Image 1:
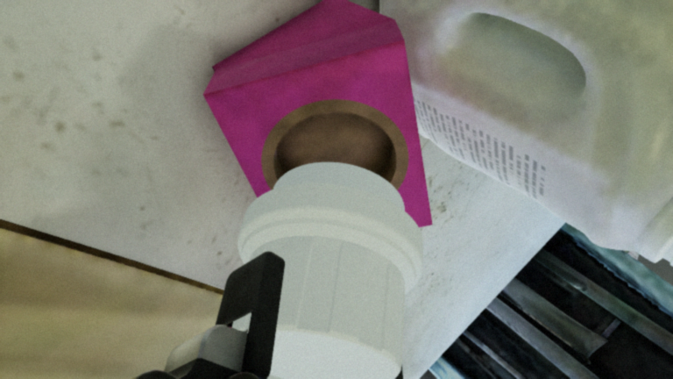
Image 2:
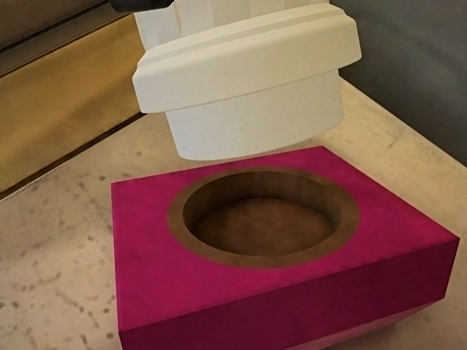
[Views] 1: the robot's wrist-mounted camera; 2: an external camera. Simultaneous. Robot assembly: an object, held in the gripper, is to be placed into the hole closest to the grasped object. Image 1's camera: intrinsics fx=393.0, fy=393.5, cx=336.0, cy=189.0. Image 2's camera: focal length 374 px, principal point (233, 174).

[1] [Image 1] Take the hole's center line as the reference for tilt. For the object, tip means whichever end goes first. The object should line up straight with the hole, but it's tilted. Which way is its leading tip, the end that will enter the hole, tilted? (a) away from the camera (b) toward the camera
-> b
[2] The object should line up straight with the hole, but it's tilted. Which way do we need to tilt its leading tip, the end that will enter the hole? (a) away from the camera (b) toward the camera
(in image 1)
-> a
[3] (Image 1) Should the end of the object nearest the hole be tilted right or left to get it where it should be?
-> left
